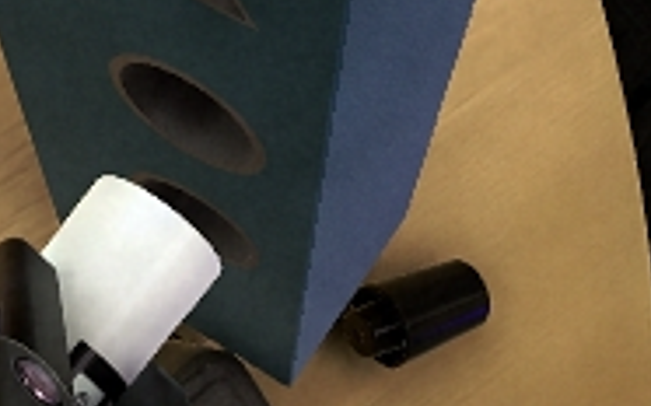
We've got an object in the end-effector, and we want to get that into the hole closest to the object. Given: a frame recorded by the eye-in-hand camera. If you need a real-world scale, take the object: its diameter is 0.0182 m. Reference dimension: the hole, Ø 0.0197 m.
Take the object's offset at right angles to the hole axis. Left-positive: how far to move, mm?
5 mm
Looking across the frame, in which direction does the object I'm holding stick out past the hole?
To the right.
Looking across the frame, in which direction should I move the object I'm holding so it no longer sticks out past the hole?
To the left.
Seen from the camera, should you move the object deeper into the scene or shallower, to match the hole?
Deeper
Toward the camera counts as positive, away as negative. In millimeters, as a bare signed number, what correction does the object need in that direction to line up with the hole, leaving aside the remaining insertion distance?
-4
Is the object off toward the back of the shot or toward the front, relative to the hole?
Toward the front
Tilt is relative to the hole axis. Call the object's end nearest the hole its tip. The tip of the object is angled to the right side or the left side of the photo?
It is angled to the right side.
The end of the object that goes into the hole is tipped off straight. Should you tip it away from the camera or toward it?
away
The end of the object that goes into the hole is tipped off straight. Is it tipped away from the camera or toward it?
toward
